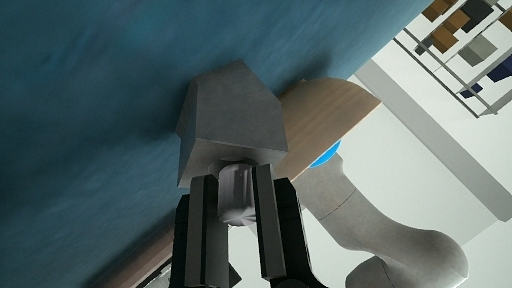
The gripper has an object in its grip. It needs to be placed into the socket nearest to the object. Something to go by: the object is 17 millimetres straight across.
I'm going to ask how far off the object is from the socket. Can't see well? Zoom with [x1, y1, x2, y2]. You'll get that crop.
[180, 150, 300, 270]
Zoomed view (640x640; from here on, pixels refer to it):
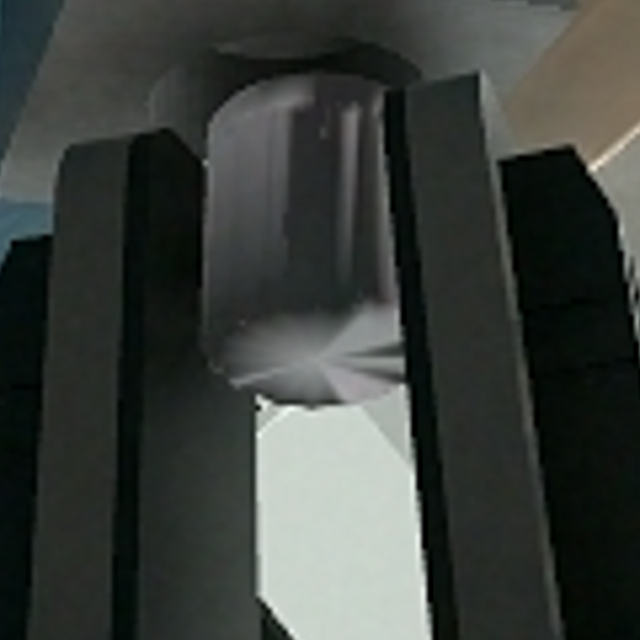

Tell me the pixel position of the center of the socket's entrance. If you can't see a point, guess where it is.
[291, 106]

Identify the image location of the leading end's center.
[321, 144]

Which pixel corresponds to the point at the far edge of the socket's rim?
[294, 168]

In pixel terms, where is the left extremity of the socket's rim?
[149, 113]

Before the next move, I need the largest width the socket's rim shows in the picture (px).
283 px

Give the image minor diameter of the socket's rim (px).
134 px

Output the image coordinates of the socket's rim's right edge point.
[431, 99]

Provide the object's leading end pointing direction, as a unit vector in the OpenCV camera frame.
[-0.02, -0.73, 0.69]

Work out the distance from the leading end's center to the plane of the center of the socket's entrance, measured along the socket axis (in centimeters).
0.52 cm

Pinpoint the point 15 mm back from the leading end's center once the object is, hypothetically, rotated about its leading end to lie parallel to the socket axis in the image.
[330, 337]

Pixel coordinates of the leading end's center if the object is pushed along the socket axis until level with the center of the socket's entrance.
[318, 84]

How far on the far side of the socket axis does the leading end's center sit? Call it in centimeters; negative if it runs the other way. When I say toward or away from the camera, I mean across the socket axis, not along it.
-0.33

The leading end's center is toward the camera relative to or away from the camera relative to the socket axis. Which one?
toward

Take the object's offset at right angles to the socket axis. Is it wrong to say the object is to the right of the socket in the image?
No

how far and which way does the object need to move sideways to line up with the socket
2.2 mm left

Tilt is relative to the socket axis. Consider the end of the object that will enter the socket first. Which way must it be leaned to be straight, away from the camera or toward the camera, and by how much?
Toward the camera, 10°

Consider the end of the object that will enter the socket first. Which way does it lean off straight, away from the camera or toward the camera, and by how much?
Away from the camera, 10°

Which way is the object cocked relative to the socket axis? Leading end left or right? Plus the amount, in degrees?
right, 3°
